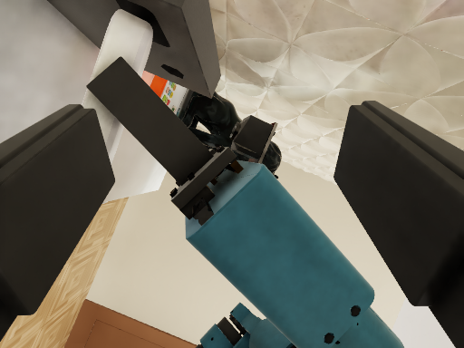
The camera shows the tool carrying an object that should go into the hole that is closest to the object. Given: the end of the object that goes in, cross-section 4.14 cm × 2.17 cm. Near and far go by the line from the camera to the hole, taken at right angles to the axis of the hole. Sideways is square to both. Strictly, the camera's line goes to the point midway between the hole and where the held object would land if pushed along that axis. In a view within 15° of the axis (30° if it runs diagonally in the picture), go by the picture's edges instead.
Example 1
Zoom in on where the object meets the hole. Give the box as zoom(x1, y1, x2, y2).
zoom(70, 0, 280, 210)
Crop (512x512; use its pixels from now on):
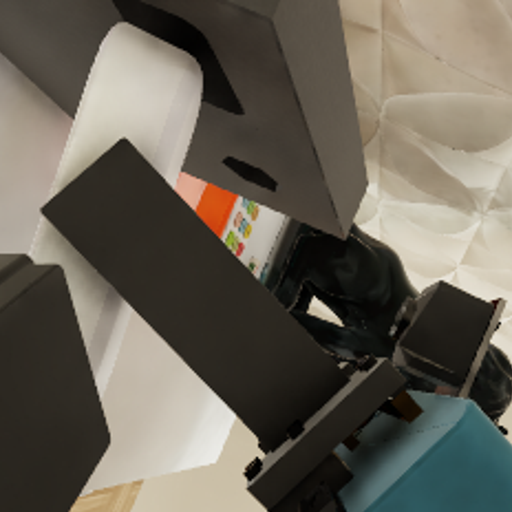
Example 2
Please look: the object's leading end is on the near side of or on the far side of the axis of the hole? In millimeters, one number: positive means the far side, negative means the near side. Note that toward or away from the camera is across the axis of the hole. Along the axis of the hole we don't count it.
-6.9
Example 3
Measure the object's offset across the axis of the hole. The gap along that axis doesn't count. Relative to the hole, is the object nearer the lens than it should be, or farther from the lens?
Nearer
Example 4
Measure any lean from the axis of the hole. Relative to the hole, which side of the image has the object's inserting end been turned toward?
Left
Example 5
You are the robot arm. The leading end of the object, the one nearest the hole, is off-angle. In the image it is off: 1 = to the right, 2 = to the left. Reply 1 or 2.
2
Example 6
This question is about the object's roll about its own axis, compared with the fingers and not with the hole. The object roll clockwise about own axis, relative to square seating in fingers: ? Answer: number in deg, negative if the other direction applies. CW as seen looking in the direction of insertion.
7.5
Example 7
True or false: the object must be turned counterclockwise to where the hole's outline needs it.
True
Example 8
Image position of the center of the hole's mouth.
(182, 60)
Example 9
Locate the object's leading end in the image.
(164, 52)
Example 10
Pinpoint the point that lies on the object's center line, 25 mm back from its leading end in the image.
(131, 148)
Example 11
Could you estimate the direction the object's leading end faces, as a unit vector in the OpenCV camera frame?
[0.33, -0.94, -0.03]
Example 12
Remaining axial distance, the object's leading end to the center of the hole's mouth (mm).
3.0 mm
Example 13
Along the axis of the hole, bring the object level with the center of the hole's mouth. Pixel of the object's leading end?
(169, 41)
